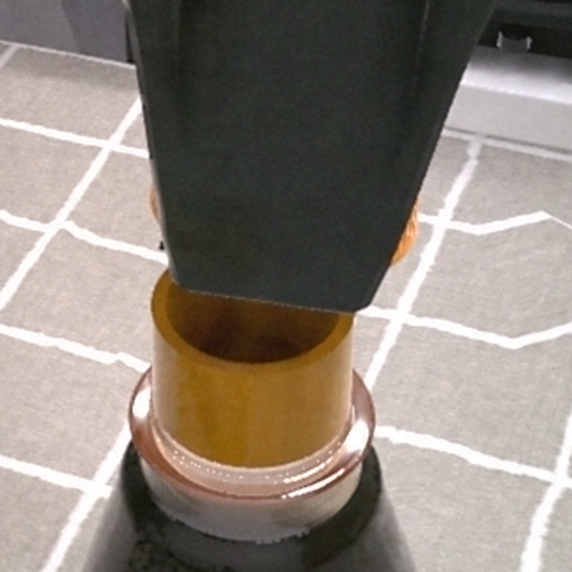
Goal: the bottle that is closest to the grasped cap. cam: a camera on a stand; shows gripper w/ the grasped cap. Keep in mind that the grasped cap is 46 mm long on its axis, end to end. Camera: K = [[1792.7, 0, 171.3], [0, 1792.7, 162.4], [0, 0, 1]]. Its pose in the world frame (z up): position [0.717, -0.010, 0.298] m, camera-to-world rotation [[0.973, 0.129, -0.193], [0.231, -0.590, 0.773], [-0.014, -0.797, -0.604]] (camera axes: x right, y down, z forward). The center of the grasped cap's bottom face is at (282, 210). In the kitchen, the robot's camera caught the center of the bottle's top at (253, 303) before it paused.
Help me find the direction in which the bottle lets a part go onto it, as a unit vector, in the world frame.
[0.00, 0.00, -1.00]
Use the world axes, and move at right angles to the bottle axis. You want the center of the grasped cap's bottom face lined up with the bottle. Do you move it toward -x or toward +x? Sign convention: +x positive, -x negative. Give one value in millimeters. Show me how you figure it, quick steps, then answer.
Move to the right ≈ -3.3 mm, along [0.98, 0.17, 0.00]
Move away from the viewer ≈ -1.3 mm, along [-0.17, 0.98, 0.00]
x: -3.3 × 0.98 + -1.3 × -0.17 = -3.0 mm
So: -3.0
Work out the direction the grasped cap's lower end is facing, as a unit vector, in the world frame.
[-0.09, -0.11, -0.99]
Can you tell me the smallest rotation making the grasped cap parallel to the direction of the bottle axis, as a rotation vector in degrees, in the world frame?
[6, -5, 0]
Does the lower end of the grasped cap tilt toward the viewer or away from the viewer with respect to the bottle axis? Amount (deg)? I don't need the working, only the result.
Toward, 5°
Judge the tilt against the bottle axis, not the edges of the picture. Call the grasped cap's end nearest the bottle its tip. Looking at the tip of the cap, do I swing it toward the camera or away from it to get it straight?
Away
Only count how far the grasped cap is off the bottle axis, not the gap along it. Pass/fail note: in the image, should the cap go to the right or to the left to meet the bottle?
To the left
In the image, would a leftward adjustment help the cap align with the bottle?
Yes
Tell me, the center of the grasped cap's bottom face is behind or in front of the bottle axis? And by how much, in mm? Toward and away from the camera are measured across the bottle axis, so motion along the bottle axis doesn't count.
Behind, 1.3 mm
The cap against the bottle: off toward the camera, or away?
away
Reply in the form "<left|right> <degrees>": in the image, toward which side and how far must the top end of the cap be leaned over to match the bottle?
left 6
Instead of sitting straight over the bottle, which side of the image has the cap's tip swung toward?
Left
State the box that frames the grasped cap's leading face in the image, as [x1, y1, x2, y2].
[149, 139, 416, 291]
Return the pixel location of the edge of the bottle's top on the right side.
(357, 306)
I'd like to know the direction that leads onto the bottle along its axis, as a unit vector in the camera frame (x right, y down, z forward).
[0.01, 0.80, 0.60]
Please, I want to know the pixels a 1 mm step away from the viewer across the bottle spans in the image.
5.5
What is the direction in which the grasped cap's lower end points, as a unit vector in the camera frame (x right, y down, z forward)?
[-0.10, 0.84, 0.53]
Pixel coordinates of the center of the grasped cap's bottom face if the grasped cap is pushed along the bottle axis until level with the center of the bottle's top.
(280, 297)
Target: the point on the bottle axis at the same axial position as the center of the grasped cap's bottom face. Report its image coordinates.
(254, 217)
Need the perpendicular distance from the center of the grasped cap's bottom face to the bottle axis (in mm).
3.5 mm
